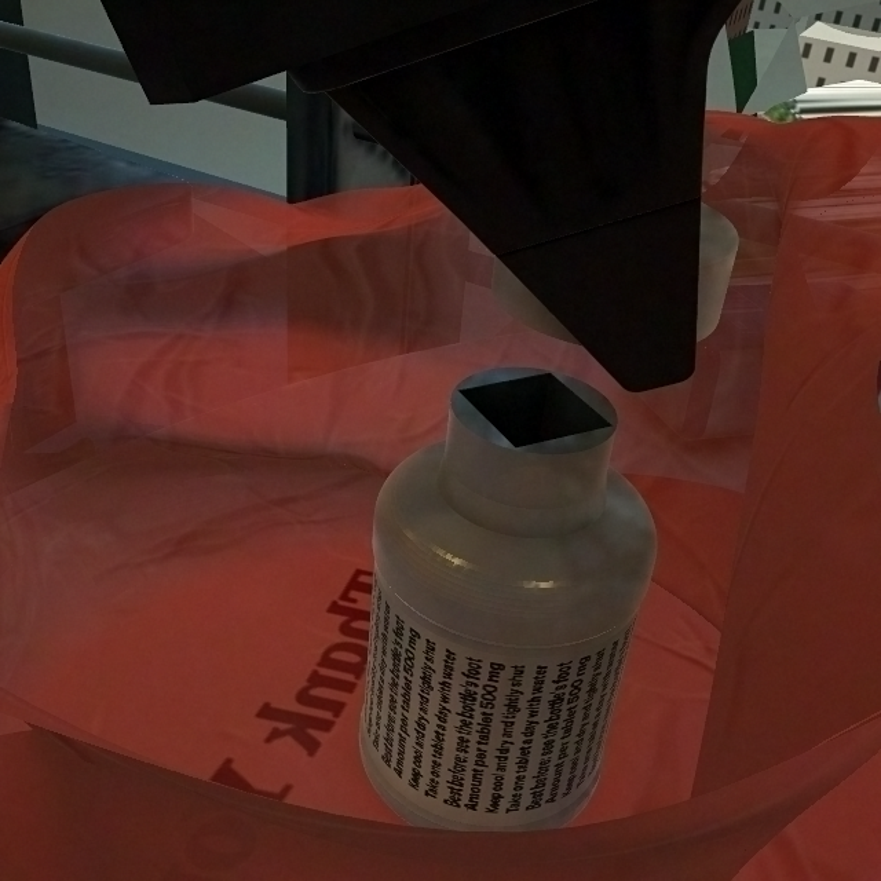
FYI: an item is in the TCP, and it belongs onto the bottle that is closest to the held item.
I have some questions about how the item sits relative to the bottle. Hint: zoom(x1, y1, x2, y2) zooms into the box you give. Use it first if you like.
zoom(360, 120, 750, 510)
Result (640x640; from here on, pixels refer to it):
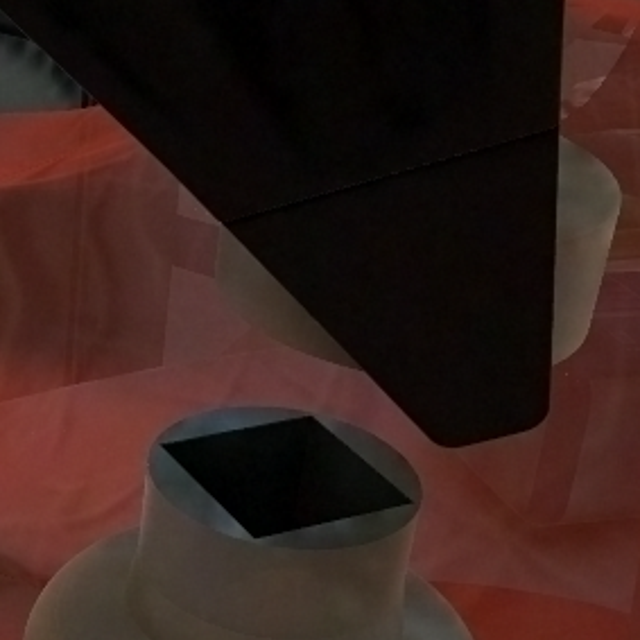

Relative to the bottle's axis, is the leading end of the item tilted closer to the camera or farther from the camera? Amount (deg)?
1.4 deg farther

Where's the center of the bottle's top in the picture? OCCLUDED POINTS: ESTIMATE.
(284, 472)

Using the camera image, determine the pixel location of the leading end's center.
(400, 290)

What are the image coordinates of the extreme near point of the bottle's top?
(269, 544)

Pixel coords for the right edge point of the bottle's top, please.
(423, 495)

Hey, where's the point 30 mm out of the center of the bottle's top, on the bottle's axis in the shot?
(324, 223)

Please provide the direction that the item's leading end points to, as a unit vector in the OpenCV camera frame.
[-0.08, 0.83, 0.55]

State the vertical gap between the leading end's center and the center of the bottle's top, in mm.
23.4

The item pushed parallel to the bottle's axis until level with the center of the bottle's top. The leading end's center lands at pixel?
(364, 479)
